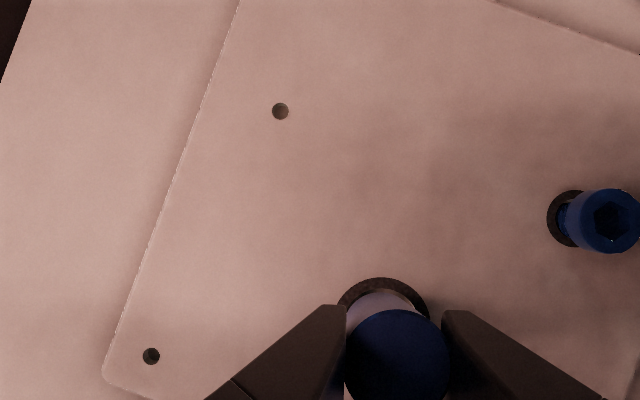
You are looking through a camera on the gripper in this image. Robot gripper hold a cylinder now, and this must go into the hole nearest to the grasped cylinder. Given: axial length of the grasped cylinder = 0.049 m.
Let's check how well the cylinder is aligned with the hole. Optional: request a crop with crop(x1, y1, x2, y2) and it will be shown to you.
crop(250, 190, 460, 400)
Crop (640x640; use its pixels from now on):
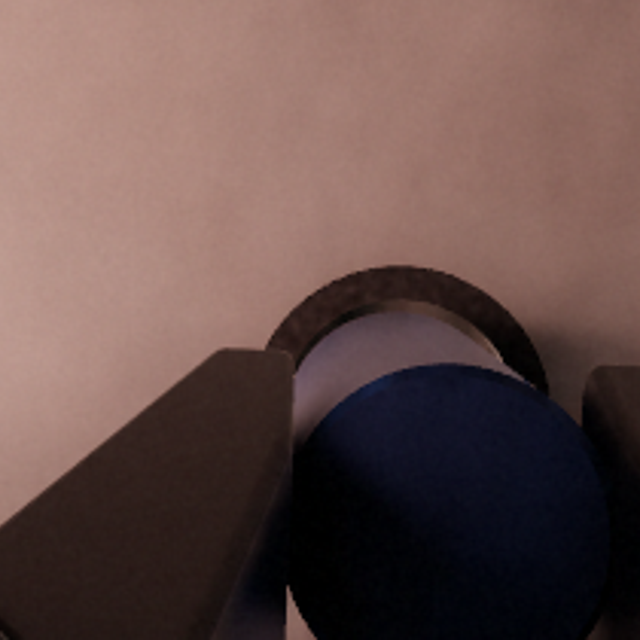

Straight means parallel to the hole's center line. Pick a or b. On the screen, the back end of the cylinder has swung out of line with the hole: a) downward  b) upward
b

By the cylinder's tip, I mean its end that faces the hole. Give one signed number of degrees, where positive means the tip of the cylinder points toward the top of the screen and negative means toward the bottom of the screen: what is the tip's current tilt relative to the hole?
-4

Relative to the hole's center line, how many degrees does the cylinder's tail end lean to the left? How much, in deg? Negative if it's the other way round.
+1
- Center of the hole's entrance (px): (399, 418)
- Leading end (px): (396, 424)
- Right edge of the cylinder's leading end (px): (510, 424)
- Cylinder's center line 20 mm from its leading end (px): (414, 458)
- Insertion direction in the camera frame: [0.01, 0.02, 1.00]
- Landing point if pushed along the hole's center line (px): (393, 416)
